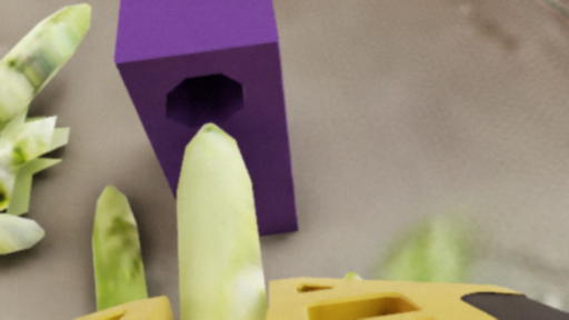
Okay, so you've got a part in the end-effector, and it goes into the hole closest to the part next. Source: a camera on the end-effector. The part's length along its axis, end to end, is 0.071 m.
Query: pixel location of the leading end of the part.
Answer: [208, 125]

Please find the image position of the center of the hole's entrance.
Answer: [204, 102]

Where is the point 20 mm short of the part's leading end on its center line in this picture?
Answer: [216, 224]

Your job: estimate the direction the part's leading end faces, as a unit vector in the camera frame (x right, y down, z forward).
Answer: [-0.13, -0.86, 0.50]

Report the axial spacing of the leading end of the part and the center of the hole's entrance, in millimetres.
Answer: 11.1

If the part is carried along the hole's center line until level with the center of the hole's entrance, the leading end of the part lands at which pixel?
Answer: [206, 83]

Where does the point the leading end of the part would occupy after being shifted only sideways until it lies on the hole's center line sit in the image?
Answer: [206, 143]

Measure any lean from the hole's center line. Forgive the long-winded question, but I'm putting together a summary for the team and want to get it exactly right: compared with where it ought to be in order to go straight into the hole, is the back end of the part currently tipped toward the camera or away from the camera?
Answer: Away

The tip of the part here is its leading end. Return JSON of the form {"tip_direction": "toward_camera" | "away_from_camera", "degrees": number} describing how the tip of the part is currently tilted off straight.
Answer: {"tip_direction": "toward_camera", "degrees": 7}

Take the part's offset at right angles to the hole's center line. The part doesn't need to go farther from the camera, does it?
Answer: Yes, it does.

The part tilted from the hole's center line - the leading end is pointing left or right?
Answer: Left

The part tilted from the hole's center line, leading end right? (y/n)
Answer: No

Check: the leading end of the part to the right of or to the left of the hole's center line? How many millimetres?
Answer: 0.6 mm right
